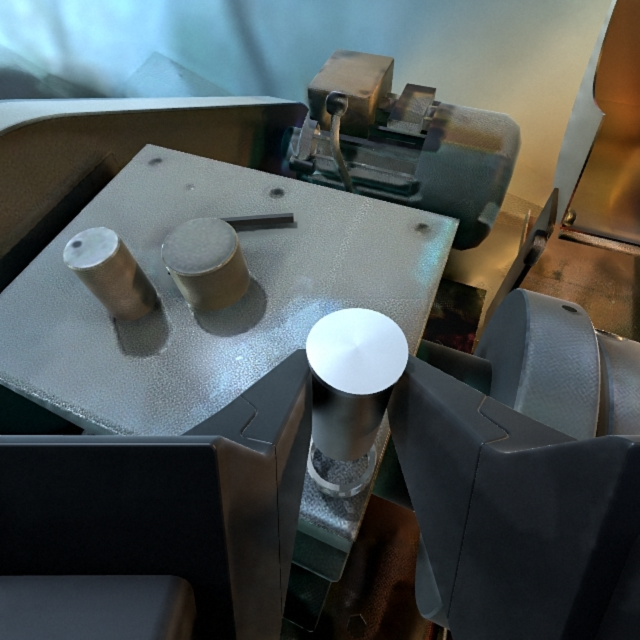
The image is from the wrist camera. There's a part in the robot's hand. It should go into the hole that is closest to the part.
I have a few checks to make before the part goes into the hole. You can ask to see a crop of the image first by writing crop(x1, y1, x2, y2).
crop(230, 340, 480, 590)
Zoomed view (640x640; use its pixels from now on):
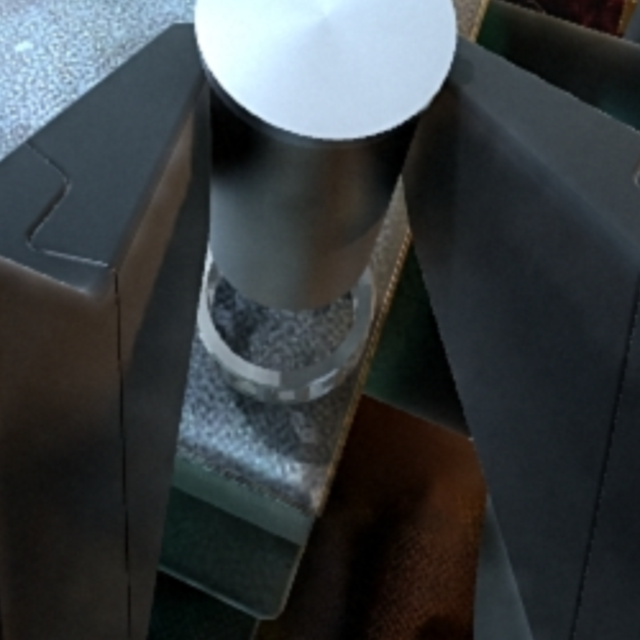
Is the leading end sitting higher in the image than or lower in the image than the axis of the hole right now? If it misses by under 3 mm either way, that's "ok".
ok
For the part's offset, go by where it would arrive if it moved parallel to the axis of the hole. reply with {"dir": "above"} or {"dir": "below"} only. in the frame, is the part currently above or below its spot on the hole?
{"dir": "above"}
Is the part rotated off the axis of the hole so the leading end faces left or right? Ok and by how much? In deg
3.9° left
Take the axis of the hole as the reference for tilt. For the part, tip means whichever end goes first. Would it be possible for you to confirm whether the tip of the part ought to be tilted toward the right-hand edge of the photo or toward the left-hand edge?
It ought to be tilted toward the right-hand edge.
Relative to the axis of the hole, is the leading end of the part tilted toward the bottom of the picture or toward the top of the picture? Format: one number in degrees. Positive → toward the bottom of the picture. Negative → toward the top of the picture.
5.0
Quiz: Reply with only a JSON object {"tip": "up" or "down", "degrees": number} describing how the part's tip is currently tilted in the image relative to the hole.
{"tip": "down", "degrees": 5.0}
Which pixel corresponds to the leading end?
x=290, y=227
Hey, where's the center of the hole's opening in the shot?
x=282, y=289
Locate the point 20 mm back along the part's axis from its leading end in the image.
x=302, y=153
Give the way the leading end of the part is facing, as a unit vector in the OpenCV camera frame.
[-0.02, 0.60, 0.80]
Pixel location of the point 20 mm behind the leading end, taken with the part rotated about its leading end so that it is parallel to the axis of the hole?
x=290, y=169
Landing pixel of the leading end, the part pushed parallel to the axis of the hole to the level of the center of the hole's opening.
x=290, y=272
